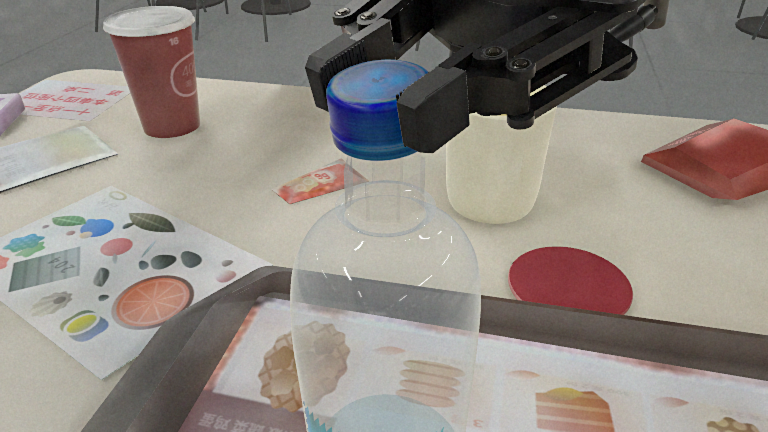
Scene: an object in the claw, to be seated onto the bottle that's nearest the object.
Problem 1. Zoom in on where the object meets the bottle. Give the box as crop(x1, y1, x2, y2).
crop(280, 60, 460, 240)
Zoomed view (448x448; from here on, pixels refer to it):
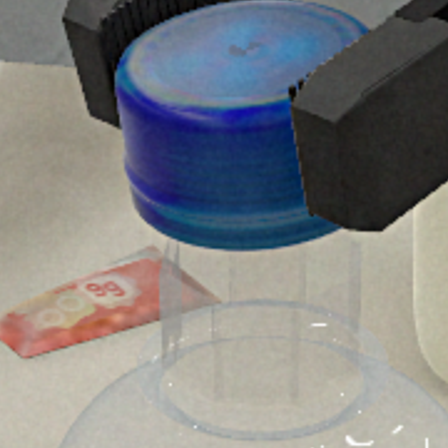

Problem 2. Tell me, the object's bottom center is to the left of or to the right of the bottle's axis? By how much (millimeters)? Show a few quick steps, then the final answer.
Bottom at [260, 180], bottle at [261, 259]
Gap along the axis ≈ 9.3 mm
Pushed straight on, it lands at [260, 249]
Its miss has a component of 0.7 px left
Scale that way ≈ 8.08 px/mm
Offset = 0.7 / 8.08 = 0.1 mm
Answer: left, 0.1 mm

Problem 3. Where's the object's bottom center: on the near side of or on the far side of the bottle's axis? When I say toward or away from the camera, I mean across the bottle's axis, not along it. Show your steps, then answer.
Bottom at [260, 180], bottle at [261, 259]
Gap along the axis ≈ 9.3 mm
Pushed straight on, it lands at [260, 249]
Its miss has a component of 10.4 px to the far side
Scale that way ≈ 3.87 px/mm
Offset = 10.4 / 3.87 = 2.7 mm
Answer: far side

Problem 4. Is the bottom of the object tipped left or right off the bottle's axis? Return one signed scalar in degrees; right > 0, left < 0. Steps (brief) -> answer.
Bottom at [260, 180]
10 mm back along its center line: [252, 107]
If it were straight, that would be at [259, 103]
The difference has a component of 7.4 px left
At about 8.54 px/mm, that's 7.4 / 8.54 = 0.9 mm
Its upper end leans asin(0.9 / 10) = 5° that way, so its bottom points right
Answer: 5

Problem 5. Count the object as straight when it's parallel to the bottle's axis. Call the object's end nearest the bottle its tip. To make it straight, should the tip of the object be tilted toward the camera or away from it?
The tip should be tilted 5° toward the camera.

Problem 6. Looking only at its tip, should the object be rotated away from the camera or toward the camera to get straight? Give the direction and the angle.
Toward the camera, 5°
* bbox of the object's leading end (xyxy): [132, 117, 390, 253]
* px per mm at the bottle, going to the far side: 3.9
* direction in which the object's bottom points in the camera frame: [0.09, 0.78, 0.62]
